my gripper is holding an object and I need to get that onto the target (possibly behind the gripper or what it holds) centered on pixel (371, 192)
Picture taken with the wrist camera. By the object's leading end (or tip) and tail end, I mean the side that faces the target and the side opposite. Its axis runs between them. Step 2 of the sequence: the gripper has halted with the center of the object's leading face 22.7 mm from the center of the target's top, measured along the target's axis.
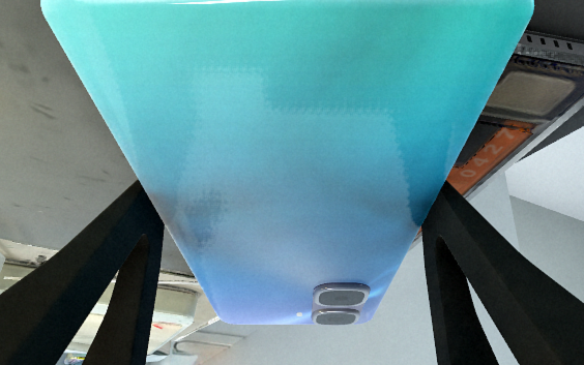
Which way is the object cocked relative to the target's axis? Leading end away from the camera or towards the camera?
away

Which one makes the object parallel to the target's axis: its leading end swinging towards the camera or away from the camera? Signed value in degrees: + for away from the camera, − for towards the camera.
-5.8

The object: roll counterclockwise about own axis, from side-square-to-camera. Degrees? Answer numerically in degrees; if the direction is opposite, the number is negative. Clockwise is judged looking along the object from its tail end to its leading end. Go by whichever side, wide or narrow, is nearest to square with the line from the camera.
0.9

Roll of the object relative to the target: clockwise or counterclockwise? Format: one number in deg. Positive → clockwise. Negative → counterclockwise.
-8.8
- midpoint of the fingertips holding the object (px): (293,191)
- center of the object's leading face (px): (293,245)

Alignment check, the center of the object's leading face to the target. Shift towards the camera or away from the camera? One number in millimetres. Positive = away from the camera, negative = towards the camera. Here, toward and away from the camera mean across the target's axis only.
6
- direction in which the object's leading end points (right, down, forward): [0.00, -0.85, 0.53]
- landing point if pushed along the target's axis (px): (298,181)
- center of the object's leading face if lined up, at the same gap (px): (372,255)

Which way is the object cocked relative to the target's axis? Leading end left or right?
left

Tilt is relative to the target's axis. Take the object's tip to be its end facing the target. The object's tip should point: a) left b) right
b
